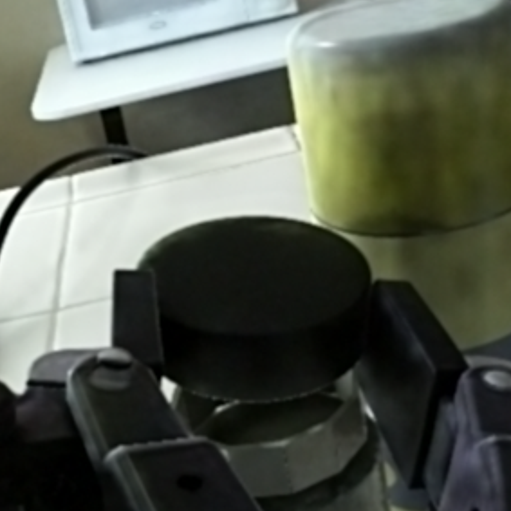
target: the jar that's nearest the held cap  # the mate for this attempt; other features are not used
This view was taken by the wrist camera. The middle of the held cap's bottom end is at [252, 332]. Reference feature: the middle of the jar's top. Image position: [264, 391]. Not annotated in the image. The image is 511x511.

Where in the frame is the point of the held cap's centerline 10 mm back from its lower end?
[251, 288]
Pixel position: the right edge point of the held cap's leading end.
[366, 322]
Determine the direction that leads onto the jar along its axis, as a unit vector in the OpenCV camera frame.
[0.23, 0.94, 0.27]
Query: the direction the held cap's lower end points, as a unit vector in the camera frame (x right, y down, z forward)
[0.08, 0.92, 0.39]
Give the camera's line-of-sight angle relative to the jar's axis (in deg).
58
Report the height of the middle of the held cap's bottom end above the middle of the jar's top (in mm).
12.1
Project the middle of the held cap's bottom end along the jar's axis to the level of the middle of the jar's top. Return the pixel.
[263, 385]
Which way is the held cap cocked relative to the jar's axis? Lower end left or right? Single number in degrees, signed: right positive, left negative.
-9
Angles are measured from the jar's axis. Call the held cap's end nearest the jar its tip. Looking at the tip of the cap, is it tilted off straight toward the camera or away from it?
Away
